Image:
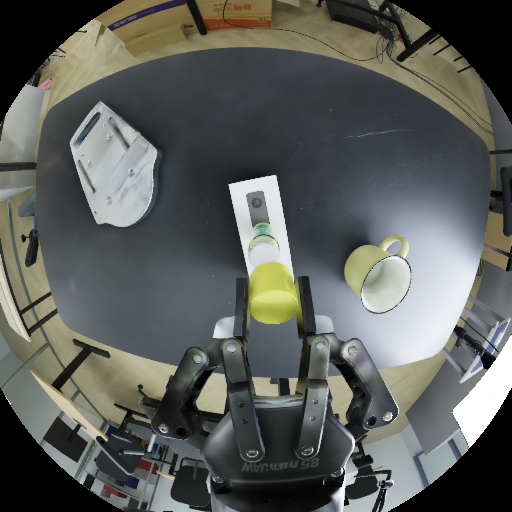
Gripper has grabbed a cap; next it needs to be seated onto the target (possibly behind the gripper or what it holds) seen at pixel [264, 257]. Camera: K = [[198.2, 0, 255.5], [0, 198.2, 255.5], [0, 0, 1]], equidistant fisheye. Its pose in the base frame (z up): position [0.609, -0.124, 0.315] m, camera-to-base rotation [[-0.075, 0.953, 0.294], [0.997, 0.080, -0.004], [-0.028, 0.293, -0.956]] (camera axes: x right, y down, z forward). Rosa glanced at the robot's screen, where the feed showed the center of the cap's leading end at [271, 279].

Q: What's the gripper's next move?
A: Swing the cap's tail end 14° to the near side, pivoting on its leading end. Move the cap 3.9 mm left and 8.0 mm to the near side. Then push it straight on.
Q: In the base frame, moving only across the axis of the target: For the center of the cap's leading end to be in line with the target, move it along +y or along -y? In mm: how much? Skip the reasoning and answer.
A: 5.2 mm -y
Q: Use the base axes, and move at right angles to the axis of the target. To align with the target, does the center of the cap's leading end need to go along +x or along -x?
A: -x
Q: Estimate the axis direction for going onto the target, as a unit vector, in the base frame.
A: [0.00, 0.00, -1.00]
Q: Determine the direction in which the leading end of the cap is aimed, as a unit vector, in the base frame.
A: [-0.24, -0.05, -0.97]
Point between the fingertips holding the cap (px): [272, 282]
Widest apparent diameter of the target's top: 30 px
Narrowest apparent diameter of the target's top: 28 px
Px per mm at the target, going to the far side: 1.2
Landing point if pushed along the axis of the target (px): [269, 266]
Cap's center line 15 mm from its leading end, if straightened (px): [272, 288]
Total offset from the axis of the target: 8.9 mm
